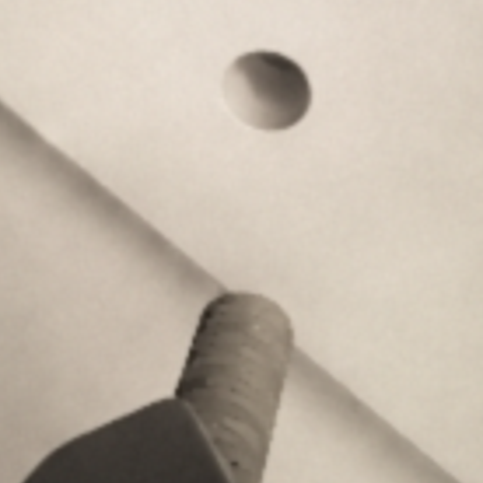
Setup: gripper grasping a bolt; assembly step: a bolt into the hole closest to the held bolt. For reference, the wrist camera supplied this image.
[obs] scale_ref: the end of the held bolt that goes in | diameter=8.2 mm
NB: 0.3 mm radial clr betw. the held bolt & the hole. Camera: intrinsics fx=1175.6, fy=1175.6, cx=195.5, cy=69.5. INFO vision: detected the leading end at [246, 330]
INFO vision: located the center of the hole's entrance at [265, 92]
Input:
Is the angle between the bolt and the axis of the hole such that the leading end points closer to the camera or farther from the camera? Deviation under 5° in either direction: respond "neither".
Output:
neither

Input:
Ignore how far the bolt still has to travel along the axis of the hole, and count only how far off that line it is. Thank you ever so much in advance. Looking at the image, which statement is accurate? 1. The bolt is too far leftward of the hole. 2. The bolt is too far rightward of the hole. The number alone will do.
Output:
2

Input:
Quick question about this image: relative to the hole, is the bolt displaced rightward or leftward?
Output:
It's displaced rightward.

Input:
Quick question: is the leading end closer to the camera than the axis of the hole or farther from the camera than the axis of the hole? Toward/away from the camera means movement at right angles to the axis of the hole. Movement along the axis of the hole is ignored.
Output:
farther
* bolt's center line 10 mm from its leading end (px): [223, 412]
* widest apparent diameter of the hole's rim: 89 px
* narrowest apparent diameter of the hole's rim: 77 px
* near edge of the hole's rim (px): [277, 54]
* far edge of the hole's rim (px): [253, 128]
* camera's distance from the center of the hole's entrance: 11.9 cm
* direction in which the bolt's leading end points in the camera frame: [0.22, -0.45, 0.86]
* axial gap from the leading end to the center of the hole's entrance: 25.2 mm
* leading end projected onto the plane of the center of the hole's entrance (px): [293, 176]
